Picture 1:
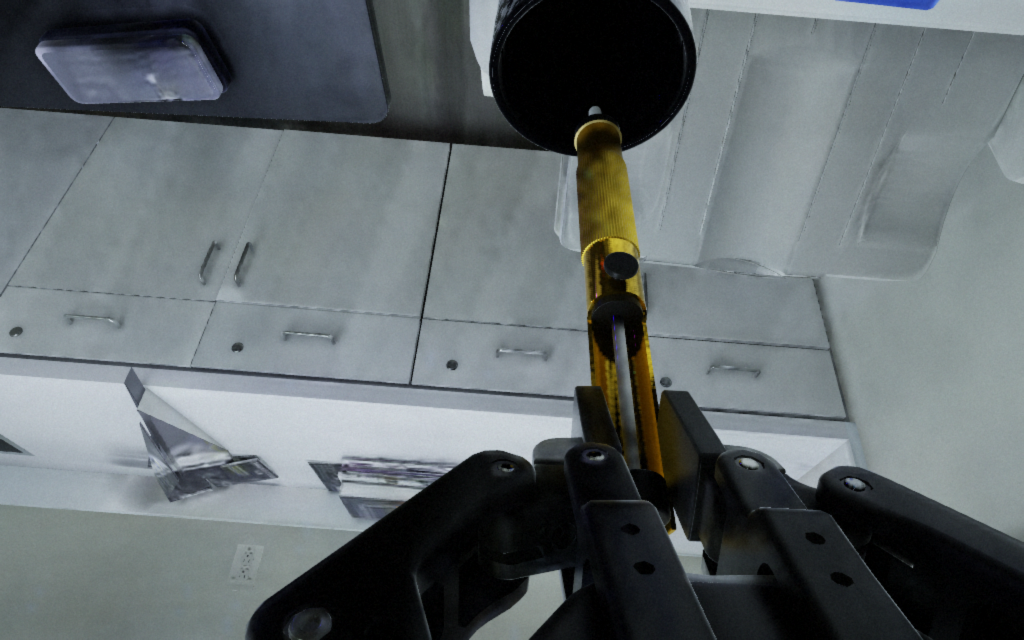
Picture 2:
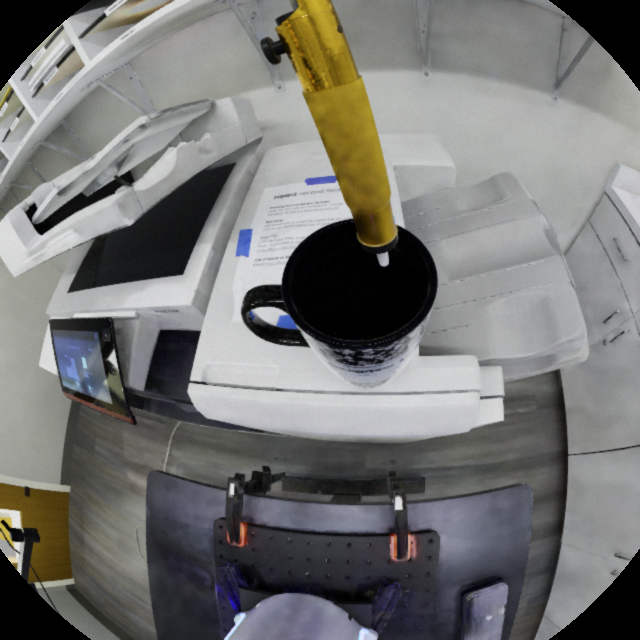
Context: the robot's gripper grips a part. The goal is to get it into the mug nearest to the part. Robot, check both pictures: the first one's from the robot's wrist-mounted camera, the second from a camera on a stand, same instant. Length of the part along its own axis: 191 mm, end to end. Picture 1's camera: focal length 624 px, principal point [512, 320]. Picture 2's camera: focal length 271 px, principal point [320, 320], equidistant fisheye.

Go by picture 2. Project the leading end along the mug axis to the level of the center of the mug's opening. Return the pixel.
[384, 264]

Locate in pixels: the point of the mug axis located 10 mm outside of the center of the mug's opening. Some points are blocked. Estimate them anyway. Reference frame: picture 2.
[356, 260]

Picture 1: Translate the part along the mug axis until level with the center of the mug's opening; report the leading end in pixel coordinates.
[594, 108]

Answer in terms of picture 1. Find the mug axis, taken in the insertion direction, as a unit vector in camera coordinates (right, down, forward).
[0.08, -0.83, 0.55]

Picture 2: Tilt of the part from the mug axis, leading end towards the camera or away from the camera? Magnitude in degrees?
Towards, 2 degrees

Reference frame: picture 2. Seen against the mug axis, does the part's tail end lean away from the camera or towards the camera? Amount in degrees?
Away, 2 degrees

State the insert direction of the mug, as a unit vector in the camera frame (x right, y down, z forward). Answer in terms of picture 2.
[0.20, 0.44, 0.88]

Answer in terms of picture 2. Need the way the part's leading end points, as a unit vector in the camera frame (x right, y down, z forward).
[0.33, 0.46, 0.82]

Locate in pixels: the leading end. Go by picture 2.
[384, 262]

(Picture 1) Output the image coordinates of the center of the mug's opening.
[590, 79]

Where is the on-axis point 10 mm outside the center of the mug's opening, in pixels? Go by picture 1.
[590, 94]

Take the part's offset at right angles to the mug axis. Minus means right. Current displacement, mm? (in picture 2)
-15 mm

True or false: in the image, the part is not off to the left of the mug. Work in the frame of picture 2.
True

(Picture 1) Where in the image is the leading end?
[594, 111]

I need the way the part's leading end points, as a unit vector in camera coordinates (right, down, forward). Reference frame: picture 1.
[0.03, -0.75, 0.66]

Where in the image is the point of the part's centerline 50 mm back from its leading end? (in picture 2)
[365, 187]

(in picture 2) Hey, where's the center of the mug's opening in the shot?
[358, 271]

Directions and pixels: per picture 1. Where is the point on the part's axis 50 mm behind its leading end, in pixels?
[602, 178]

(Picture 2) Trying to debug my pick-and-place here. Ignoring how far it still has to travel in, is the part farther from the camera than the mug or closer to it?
Farther

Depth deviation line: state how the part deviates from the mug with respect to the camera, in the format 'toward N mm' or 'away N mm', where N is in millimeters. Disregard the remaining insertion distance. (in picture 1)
away 15 mm
